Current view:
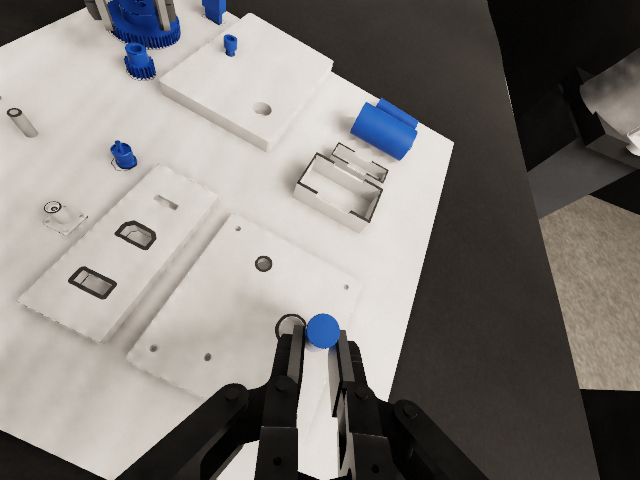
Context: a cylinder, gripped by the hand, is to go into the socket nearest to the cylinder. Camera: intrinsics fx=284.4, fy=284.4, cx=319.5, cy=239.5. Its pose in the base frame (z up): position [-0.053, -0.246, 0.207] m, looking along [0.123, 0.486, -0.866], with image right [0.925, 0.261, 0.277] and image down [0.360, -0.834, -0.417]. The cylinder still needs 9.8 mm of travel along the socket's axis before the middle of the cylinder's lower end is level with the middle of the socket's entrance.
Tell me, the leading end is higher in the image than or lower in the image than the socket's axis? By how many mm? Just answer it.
6 mm lower
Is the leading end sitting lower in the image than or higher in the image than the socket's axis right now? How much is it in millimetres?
6 mm lower
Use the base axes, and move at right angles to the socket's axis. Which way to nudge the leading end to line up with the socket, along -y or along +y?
+y
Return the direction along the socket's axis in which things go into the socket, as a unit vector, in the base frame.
[0.00, 0.00, -1.00]
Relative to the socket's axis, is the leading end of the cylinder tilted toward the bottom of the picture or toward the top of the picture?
Up
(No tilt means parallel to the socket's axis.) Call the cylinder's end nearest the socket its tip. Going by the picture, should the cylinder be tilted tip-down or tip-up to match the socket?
tip-down
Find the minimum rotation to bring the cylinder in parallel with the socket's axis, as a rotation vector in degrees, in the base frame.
[-5, 9, 0]
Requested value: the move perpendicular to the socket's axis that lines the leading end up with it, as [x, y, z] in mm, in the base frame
[-13.9, 2.4, 0.0]
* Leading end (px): [314, 338]
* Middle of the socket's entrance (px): [292, 330]
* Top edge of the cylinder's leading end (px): [314, 325]
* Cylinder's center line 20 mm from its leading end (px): [317, 335]
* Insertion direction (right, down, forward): [-0.28, 0.42, 0.87]
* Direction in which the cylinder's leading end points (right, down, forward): [-0.10, 0.40, 0.91]
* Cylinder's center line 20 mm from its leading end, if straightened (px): [323, 334]
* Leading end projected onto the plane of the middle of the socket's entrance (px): [310, 340]
